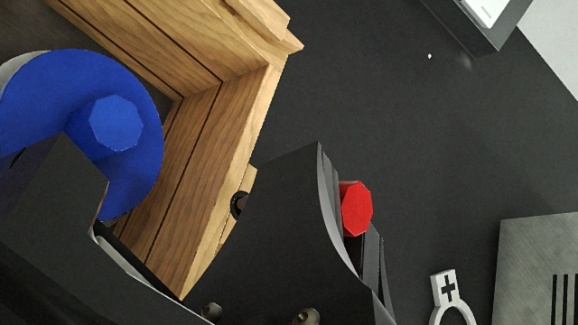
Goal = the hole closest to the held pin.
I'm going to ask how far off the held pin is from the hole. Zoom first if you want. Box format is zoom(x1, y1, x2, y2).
zoom(200, 160, 300, 260)
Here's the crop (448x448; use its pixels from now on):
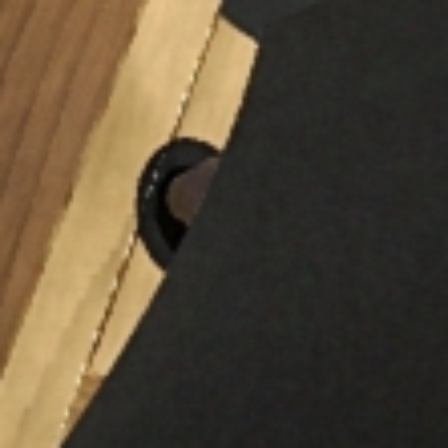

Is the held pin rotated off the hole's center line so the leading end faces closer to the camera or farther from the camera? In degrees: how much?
2 degrees closer

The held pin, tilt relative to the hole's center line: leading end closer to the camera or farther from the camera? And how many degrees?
2 degrees closer

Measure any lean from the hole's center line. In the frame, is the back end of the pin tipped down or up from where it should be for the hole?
down

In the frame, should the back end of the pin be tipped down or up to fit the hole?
up

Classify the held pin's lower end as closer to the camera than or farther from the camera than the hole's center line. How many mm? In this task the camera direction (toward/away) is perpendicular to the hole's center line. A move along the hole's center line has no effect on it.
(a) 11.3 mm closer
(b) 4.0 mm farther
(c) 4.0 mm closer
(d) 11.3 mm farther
c
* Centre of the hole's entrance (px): [193, 211]
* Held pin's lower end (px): [180, 196]
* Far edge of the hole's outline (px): [230, 205]
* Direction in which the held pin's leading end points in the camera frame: [-0.75, 0.01, 0.67]
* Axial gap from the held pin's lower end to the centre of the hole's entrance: 3.4 mm
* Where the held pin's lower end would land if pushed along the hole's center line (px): [149, 202]
